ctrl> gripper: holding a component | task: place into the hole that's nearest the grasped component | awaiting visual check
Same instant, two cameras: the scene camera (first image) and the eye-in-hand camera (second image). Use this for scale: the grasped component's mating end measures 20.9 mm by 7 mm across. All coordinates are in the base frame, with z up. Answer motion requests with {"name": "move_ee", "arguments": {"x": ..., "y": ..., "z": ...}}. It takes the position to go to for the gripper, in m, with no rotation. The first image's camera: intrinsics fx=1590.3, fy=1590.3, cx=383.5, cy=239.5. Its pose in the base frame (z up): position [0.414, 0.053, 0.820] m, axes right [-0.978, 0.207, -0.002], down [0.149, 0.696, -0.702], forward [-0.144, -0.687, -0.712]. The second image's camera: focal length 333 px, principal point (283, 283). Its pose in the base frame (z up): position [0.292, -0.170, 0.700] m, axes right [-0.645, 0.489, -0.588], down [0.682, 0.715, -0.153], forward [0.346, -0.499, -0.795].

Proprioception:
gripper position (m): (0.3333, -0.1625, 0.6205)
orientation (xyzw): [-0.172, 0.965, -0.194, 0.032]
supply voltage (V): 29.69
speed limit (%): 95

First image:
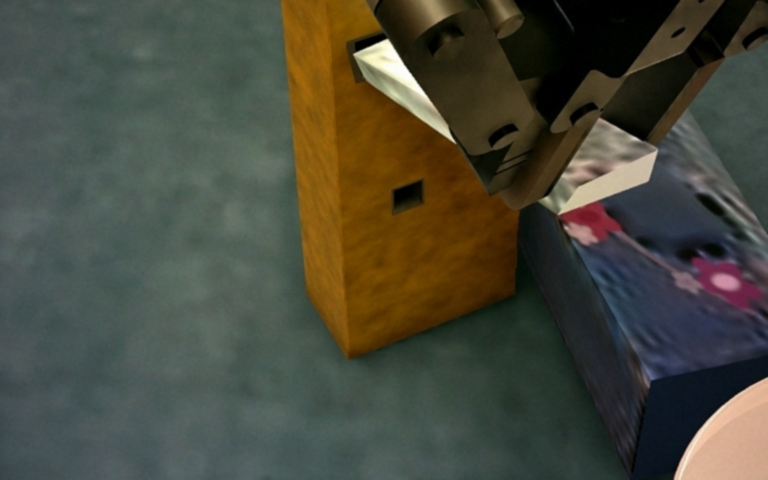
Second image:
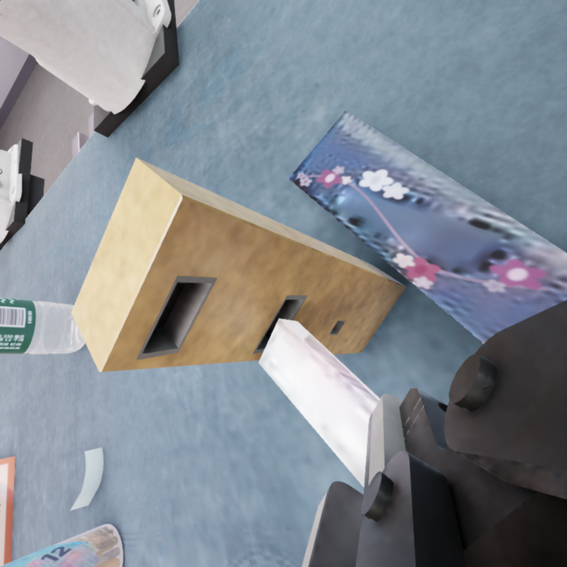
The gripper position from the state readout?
(0.3333, -0.1625, 0.6205)
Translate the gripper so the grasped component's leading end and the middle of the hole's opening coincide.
{"name": "move_ee", "arguments": {"x": 0.3293, "y": -0.1677, "z": 0.6174}}
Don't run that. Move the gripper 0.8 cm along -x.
{"name": "move_ee", "arguments": {"x": 0.3253, "y": -0.1625, "z": 0.6205}}
